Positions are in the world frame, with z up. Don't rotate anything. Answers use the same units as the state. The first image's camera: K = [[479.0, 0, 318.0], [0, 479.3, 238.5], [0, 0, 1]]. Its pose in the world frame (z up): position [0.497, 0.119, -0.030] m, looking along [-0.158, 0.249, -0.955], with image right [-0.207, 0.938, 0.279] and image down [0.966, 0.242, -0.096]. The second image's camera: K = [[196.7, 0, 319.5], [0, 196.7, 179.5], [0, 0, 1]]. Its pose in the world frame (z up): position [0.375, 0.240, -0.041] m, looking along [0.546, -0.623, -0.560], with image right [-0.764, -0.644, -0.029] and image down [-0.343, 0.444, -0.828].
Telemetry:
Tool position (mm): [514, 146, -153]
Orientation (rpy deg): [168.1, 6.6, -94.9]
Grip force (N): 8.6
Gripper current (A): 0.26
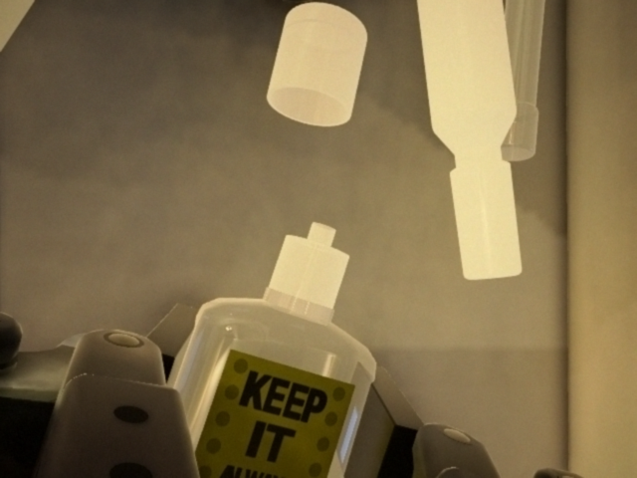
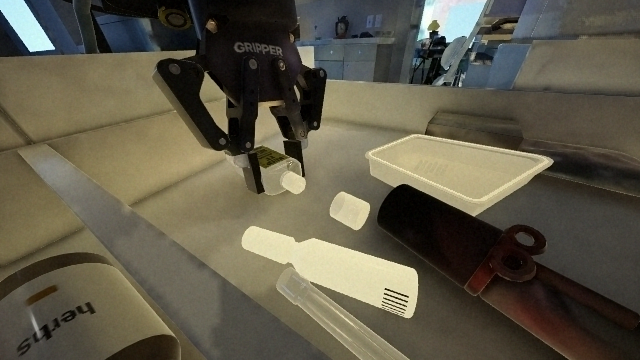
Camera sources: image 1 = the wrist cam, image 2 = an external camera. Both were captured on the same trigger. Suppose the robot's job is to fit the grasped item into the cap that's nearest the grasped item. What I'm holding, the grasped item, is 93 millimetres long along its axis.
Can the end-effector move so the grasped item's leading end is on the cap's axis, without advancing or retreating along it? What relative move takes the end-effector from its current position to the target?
[0, -9, -8]
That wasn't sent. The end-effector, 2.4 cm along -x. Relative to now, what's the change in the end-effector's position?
[-24, 0, 0]
